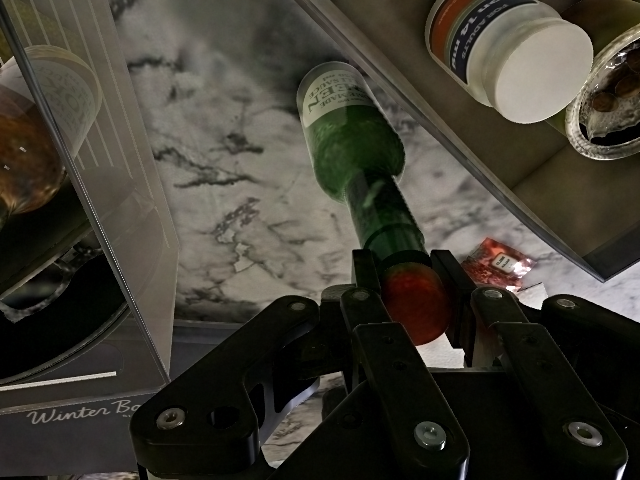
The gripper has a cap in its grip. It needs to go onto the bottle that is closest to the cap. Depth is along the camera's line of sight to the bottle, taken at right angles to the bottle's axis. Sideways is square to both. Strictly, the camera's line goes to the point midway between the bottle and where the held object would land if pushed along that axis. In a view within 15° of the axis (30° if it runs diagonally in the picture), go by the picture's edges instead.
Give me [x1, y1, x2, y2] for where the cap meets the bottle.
[340, 220, 490, 370]
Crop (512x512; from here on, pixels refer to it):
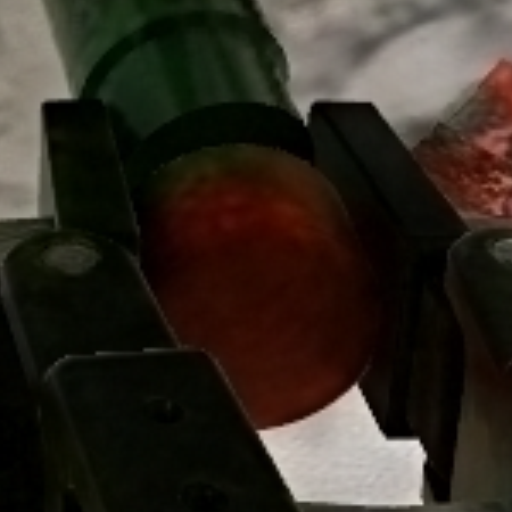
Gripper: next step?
Swing the cap's back end 2.3 degrees to the right and 13.8 degrees away from the viewer, pivoting on its leading end. Shift the cap 1.7 mm to the right. Then push it straight on.
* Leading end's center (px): [226, 246]
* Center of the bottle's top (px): [216, 178]
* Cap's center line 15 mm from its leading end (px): [255, 335]
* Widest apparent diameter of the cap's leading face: 245 px
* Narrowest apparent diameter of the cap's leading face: 196 px
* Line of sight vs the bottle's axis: 48.3 degrees
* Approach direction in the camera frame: [-0.14, -0.64, 0.76]
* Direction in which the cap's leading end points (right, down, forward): [-0.01, -0.48, 0.88]
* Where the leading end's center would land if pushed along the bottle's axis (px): [202, 184]
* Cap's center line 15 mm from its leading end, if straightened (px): [270, 357]
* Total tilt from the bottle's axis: 14.0 degrees
